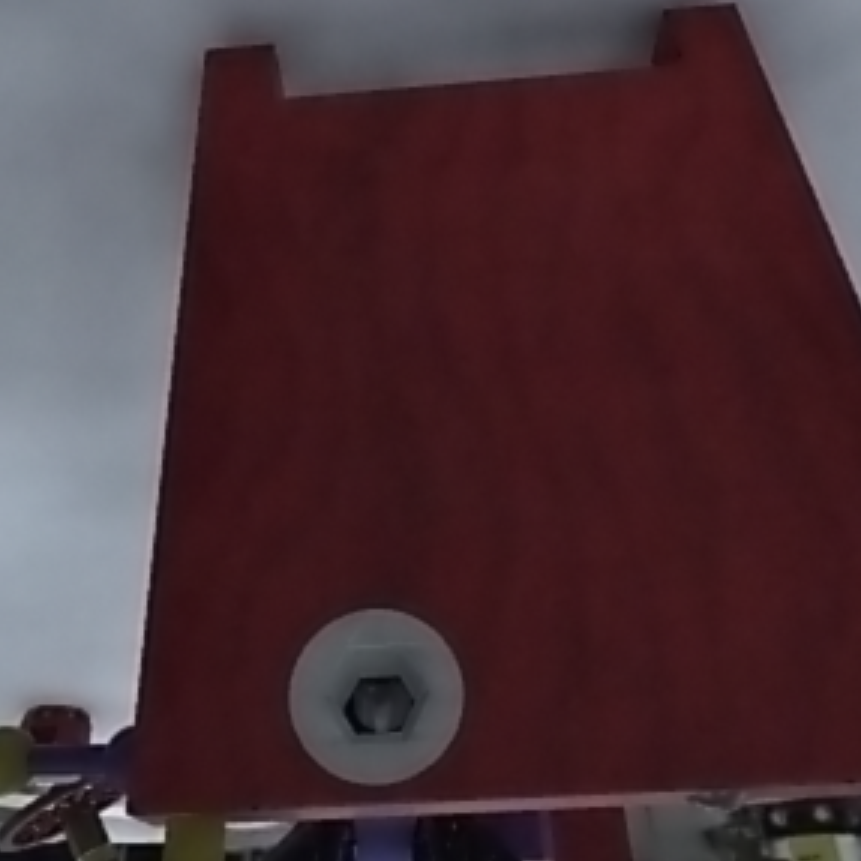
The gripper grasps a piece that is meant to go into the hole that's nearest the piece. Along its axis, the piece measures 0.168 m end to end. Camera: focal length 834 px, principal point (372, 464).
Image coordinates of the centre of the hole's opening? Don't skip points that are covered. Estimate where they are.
(381, 713)
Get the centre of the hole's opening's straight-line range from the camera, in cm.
8.2 cm
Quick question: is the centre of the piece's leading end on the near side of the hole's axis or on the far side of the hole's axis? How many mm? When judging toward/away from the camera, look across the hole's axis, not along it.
4.6 mm to the far side
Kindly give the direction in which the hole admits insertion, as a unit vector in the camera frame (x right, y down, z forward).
[-0.07, -0.50, -0.87]
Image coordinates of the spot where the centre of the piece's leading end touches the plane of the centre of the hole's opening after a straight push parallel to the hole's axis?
(381, 664)
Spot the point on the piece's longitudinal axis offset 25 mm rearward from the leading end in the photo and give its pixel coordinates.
(383, 765)
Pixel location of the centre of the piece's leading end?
(382, 668)
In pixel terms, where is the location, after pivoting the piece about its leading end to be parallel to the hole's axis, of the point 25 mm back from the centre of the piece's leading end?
(394, 725)
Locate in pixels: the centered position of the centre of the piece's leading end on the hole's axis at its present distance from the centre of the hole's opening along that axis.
(382, 716)
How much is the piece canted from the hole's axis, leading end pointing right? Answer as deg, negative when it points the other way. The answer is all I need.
6
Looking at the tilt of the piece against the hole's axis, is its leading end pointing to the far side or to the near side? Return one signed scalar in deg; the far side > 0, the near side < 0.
10
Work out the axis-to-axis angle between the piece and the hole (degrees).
12
